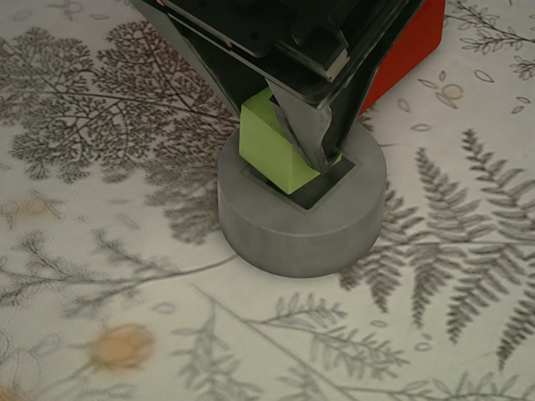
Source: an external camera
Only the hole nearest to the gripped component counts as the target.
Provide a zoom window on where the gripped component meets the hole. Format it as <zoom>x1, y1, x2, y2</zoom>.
<zoom>160, 50, 400, 290</zoom>
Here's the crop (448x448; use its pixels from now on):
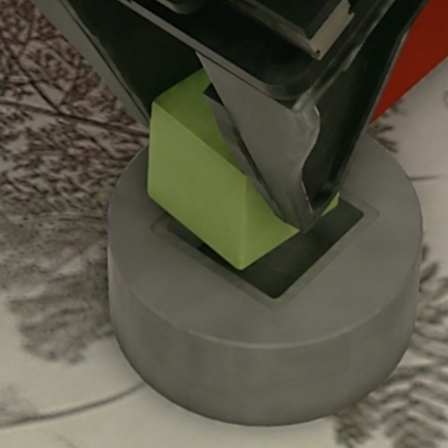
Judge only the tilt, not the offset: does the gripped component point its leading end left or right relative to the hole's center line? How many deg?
Left, 2°
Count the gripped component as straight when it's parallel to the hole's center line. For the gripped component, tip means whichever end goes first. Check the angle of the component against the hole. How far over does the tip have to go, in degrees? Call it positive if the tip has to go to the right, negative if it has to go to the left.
+2°
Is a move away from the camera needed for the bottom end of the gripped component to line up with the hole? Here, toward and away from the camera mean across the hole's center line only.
No
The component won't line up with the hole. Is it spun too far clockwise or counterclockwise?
It's spun 7° too far clockwise.
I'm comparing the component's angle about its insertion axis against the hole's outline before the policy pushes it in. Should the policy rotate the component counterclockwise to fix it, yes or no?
Yes.
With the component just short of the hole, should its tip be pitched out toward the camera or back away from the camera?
Back away from the camera
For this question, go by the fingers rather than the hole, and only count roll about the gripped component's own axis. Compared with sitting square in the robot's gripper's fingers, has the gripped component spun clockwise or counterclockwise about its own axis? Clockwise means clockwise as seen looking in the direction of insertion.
Clockwise
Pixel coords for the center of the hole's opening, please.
(265, 220)
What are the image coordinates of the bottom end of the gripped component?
(242, 201)
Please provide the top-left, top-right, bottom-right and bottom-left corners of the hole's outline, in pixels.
(163, 227), (255, 143), (366, 213), (275, 300)
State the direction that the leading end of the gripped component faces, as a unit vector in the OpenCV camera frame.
[-0.04, 0.66, 0.75]
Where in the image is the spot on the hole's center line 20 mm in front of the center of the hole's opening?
(267, 148)
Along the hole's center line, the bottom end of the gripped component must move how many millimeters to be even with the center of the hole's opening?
1.6 mm
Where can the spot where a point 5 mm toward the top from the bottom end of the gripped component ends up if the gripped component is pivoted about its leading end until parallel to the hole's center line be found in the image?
(242, 183)
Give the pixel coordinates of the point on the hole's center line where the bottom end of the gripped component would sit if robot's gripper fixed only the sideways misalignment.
(265, 215)
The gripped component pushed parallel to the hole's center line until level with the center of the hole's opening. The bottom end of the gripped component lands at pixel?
(242, 206)
